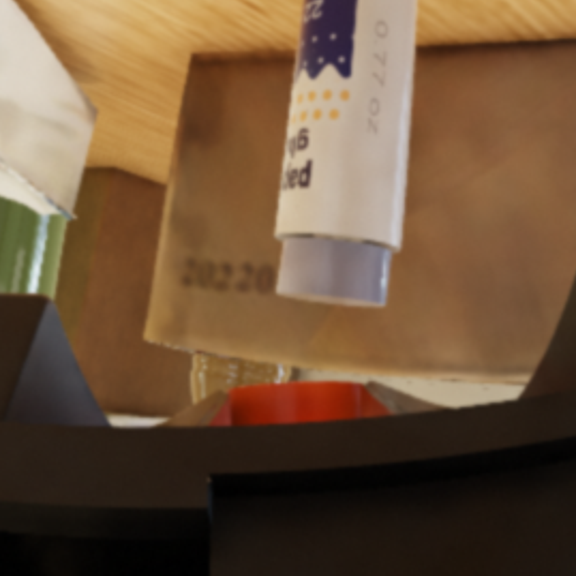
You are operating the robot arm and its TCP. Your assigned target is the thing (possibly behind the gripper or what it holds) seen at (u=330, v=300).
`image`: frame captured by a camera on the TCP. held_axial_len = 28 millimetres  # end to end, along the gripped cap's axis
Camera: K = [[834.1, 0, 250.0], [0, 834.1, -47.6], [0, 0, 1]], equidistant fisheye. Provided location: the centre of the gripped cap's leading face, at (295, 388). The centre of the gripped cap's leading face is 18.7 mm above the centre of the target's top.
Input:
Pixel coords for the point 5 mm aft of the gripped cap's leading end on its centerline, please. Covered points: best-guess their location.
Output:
(296, 413)
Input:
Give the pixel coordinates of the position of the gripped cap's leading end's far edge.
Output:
(297, 395)
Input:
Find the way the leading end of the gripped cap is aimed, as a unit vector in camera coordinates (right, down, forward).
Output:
[-0.02, -0.81, 0.58]
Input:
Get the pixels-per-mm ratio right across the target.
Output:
5.0
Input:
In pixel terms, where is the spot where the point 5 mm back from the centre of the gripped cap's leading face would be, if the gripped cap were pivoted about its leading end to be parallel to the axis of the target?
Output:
(291, 413)
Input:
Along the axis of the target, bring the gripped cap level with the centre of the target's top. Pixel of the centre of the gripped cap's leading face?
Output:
(308, 297)
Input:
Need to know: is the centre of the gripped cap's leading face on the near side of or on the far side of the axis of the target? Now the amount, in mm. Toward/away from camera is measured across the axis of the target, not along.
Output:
Hard to tell from this view: somewhere between 10 mm to the near side and 16 mm to the far side. A closer look or another angle would help.
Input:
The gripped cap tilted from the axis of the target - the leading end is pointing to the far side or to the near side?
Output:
Far side
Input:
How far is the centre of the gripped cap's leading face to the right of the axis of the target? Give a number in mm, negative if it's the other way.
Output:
-4
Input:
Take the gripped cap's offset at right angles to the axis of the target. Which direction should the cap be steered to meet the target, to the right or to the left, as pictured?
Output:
It should be steered to the right.
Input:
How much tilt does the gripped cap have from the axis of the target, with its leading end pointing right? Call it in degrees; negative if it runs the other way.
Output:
-10
